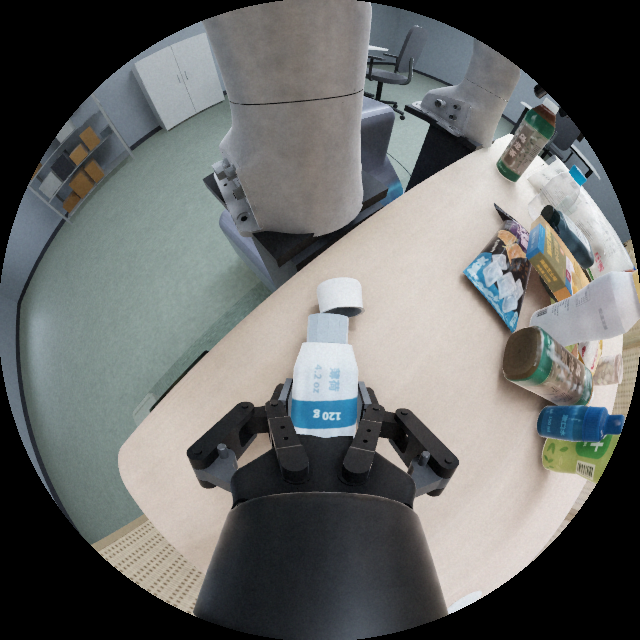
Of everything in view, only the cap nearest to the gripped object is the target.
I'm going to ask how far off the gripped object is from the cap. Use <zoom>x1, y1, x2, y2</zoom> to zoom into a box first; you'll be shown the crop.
<zoom>240, 290, 420, 470</zoom>
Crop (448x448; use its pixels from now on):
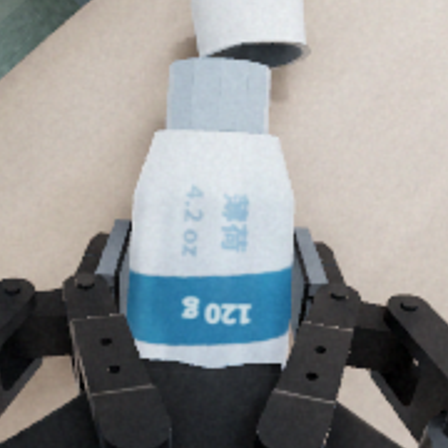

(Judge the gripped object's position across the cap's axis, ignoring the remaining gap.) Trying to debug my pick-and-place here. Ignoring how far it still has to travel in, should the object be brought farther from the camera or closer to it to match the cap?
Farther

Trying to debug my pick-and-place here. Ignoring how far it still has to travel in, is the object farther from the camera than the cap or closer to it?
Closer

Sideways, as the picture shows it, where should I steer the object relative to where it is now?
Further right

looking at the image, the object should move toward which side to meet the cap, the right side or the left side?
the right side

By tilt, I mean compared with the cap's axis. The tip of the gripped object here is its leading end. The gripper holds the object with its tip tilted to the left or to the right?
The tip is tilted to the right.

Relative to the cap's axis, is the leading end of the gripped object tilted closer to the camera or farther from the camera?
closer

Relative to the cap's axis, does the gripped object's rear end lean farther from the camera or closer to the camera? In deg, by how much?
3.9 degrees farther

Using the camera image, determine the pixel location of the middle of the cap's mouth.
(253, 58)

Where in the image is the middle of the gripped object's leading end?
(220, 67)

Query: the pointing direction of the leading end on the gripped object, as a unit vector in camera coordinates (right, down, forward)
[0.05, -0.98, 0.17]

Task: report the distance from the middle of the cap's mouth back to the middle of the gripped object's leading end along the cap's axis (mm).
4.6

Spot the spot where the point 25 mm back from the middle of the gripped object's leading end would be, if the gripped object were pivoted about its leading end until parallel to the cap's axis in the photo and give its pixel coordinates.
(227, 144)

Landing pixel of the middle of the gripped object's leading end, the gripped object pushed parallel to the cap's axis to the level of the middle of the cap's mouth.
(218, 54)
